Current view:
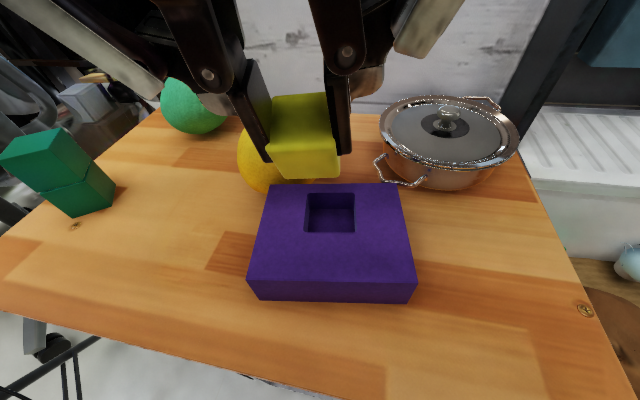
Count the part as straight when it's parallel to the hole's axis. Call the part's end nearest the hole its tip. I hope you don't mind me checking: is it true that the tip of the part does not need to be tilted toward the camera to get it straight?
No

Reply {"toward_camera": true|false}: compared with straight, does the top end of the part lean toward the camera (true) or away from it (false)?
{"toward_camera": true}

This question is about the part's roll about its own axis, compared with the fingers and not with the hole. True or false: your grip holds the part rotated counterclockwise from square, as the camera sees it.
False

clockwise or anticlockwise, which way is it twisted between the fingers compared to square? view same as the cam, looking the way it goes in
clockwise

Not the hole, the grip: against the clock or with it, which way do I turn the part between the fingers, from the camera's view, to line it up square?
against

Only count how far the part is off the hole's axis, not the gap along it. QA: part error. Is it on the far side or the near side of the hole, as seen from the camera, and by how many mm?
Far side, 11.6 mm

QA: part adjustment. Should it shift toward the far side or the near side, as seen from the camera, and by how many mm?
Near side, 11.6 mm

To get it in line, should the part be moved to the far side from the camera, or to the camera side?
To the camera side, 11.6 mm.

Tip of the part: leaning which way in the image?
Right

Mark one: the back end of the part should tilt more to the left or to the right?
right

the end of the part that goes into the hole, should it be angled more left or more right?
left

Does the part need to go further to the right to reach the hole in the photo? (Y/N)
Y
